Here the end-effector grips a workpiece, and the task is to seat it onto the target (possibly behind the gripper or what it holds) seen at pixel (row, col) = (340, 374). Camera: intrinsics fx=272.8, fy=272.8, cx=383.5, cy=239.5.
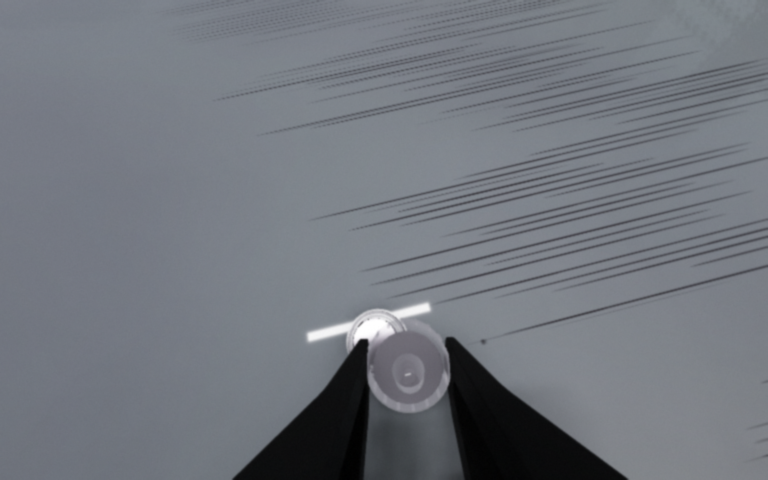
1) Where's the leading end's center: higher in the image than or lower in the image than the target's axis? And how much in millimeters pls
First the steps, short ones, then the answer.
Leading end at (406, 357), target at (374, 340)
Gap along the axis ≈ 14.0 mm
Pushed straight on, it lands at (406, 358)
Its miss has a component of 18.0 px down in the image
Scale that way ≈ 2.44 px/mm
Offset = 18.0 / 2.44 = 7.4 mm
Final answer: Lower, 7.4 mm
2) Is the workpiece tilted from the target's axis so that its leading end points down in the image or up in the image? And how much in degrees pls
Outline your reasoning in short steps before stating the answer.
Leading end at (406, 357)
20 mm back along its center line: (409, 378)
If it were straight, that would be at (407, 356)
The difference has a component of 21.7 px down in the image
At about 3.47 px/mm, that's 21.7 / 3.47 = 6.3 mm
Its back end leans asin(6.3 / 20) = 18° that way, so its leading end points up in the image
Final answer: Up, 18 deg
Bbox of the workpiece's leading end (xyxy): [367, 317, 446, 400]
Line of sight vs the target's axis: 7 deg
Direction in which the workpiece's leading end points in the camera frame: [0.04, 0.10, 0.99]
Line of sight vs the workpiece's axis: 18 deg
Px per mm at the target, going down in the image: 2.4
